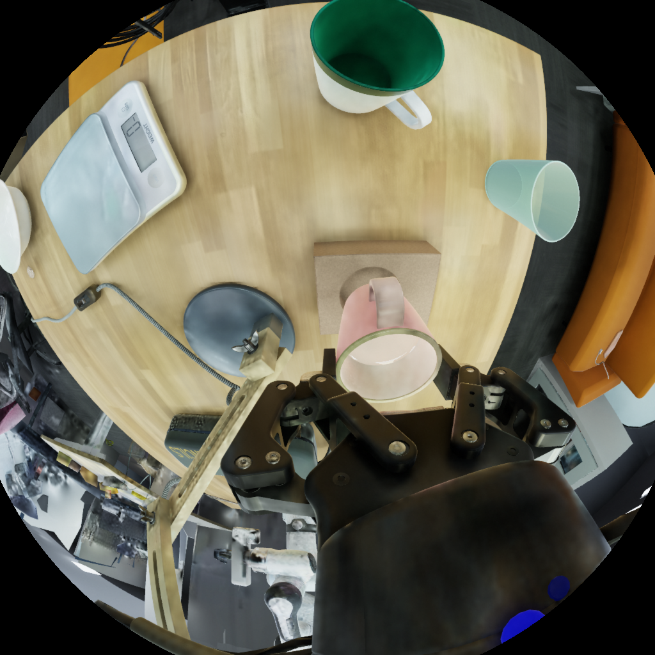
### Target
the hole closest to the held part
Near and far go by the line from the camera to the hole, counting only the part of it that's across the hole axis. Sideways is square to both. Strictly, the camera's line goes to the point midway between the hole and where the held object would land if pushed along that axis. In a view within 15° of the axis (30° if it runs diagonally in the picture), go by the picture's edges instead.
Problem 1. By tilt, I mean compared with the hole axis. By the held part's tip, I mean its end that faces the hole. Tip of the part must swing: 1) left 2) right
1

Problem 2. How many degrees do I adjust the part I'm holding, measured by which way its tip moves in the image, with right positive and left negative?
-3°

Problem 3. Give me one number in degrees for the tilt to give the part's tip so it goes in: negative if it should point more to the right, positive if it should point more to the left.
+3°

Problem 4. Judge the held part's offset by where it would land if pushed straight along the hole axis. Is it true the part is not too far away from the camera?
Yes

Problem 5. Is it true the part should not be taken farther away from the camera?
No

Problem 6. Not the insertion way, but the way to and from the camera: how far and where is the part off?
12.2 mm too close to the camera
